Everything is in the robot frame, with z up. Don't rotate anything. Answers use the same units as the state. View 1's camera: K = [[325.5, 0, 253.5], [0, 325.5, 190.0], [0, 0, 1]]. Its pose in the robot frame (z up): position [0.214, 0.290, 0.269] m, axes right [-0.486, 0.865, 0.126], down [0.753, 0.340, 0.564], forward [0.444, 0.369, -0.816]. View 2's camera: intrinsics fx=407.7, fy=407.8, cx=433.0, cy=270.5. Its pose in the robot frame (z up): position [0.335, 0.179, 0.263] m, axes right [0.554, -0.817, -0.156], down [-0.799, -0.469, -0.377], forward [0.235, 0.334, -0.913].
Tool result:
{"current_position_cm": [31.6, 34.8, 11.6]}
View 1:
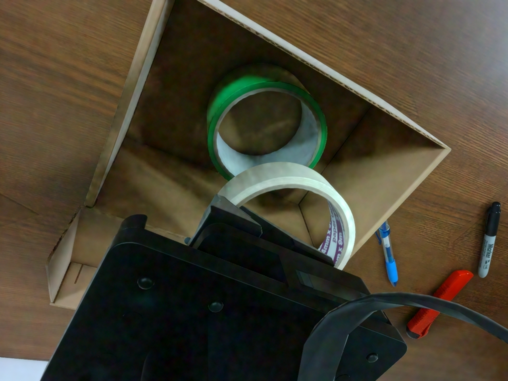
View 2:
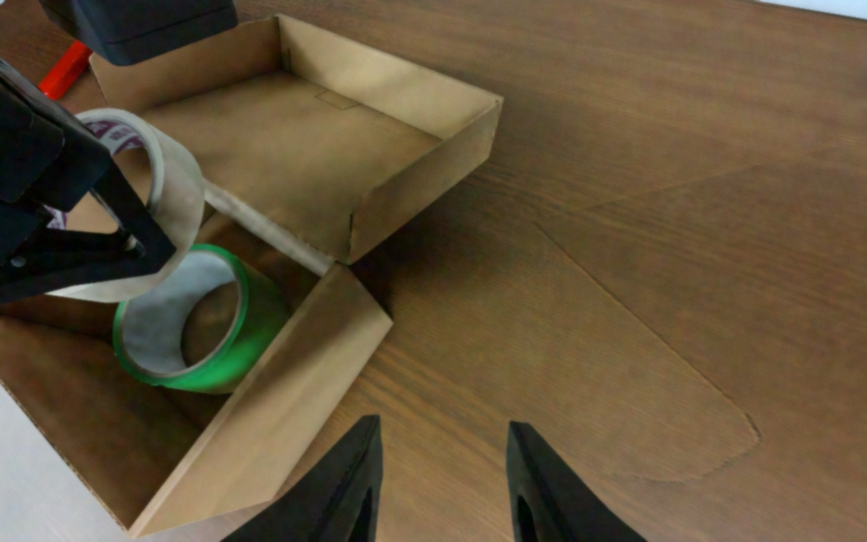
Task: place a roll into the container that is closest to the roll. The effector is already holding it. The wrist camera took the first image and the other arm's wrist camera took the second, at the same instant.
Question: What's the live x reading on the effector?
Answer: 31.6 cm
